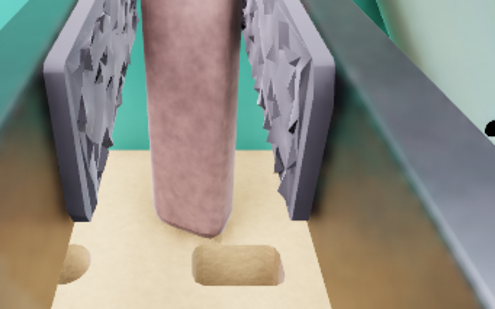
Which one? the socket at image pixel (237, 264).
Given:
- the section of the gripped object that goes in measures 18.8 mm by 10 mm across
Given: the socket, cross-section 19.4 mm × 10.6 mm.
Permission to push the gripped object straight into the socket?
No. Roll the gripped object 24.7° anticlockwise, as seen from its tail end. Shift the gripped object 10.1 mm to the right and 11.4 mm toward the viewer. Then guide it straight in.
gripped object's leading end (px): [193, 222]
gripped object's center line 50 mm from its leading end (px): [192, 24]
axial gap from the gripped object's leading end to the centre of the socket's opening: 0.3 mm
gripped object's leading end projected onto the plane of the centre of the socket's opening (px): [193, 223]
